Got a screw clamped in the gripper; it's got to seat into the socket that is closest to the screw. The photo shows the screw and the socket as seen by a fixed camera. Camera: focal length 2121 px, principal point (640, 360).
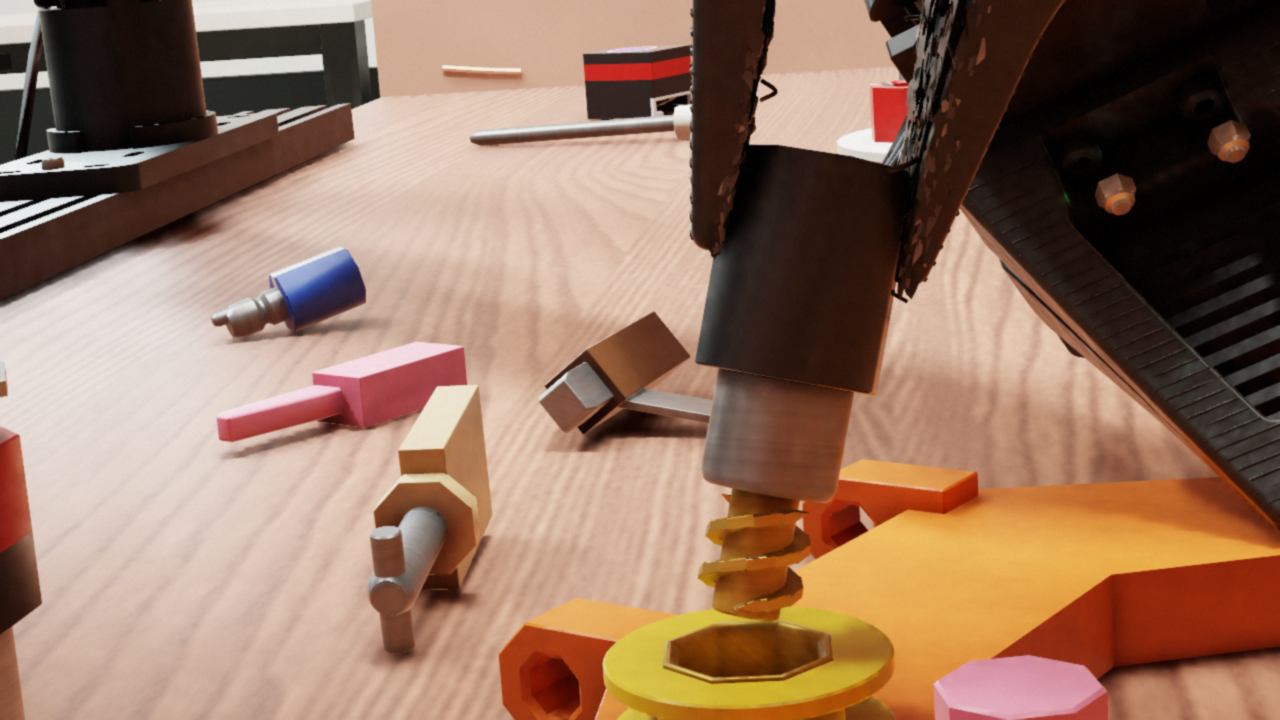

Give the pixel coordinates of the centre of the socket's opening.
(748, 648)
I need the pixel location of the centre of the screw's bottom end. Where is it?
(744, 614)
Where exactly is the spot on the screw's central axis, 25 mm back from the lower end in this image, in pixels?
(782, 402)
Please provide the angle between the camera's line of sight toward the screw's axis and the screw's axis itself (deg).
83.8
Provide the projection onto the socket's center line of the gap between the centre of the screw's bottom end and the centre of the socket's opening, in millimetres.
4
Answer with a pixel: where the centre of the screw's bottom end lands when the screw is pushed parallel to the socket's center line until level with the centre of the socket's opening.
(746, 648)
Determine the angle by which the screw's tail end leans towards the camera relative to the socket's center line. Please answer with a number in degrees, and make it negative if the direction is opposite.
-12.6
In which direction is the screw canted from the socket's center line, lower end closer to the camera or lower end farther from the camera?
closer
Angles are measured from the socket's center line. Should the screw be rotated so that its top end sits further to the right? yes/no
no
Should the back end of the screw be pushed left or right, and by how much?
Left, 13.5°
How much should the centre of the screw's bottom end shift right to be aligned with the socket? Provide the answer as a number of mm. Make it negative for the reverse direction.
0
